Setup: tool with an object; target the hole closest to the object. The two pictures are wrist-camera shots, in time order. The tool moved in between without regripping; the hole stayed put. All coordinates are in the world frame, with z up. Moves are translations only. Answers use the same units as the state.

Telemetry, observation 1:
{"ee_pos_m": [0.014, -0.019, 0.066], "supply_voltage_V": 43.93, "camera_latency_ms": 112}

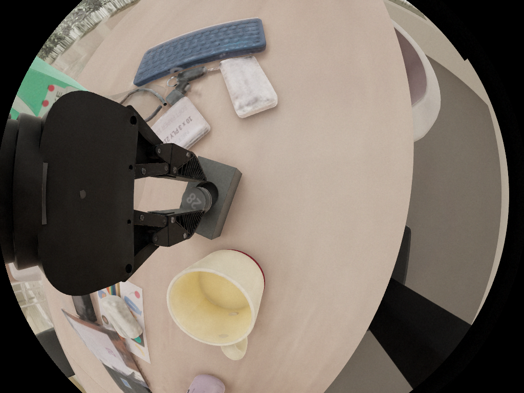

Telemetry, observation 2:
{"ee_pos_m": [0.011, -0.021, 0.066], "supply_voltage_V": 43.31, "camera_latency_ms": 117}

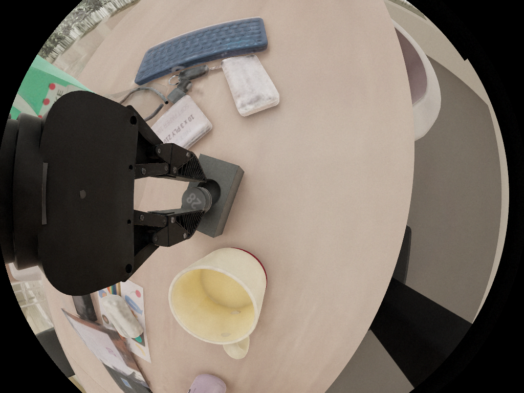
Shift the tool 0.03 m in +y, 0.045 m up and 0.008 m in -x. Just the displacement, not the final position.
[-0.008, 0.030, 0.045]
